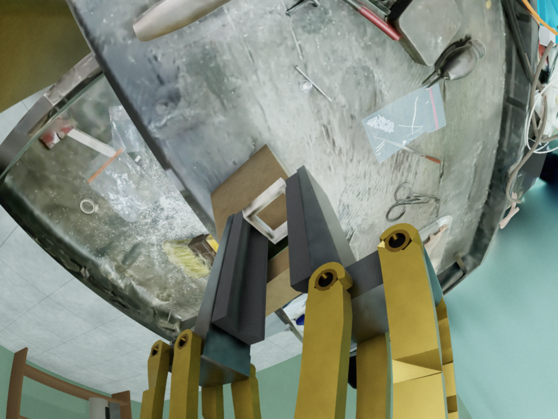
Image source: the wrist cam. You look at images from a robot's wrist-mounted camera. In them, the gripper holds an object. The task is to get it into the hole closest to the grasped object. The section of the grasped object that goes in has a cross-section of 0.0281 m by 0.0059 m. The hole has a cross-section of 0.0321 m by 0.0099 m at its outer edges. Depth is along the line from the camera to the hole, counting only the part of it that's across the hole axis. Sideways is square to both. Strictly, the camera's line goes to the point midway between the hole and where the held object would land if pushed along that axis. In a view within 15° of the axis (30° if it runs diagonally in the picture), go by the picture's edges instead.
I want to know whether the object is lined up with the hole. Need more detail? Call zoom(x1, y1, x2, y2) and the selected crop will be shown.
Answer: zoom(200, 180, 340, 320)
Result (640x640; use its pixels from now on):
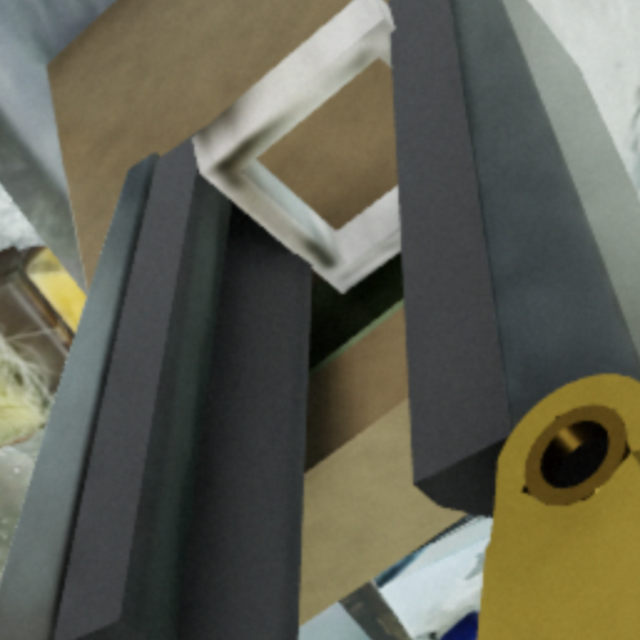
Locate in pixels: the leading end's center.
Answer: [424, 211]
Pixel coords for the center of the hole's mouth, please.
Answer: [353, 298]
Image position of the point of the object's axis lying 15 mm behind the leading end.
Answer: [349, 149]
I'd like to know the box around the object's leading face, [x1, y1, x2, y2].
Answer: [331, 127, 525, 293]
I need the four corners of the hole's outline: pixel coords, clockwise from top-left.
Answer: [246, 347], [441, 191], [471, 244], [265, 404]
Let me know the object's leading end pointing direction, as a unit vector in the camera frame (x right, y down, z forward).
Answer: [0.60, 0.51, 0.62]
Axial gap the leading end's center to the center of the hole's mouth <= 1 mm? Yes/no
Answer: yes
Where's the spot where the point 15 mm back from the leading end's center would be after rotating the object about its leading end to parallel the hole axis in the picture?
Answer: [351, 148]
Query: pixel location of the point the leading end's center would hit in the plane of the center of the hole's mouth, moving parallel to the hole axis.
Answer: [427, 213]
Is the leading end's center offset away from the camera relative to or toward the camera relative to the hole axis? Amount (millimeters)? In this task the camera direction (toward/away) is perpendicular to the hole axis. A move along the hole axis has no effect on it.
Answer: toward, 0.7 mm
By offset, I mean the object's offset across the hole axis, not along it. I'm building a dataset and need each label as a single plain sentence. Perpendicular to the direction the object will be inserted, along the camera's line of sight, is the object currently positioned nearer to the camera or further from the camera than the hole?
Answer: It is positioned nearer to the camera.
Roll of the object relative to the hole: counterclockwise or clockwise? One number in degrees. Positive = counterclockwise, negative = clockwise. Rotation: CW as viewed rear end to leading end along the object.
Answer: -4
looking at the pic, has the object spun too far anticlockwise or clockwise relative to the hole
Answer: clockwise
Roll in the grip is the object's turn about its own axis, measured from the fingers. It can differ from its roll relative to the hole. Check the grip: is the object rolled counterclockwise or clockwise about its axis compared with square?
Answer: counterclockwise
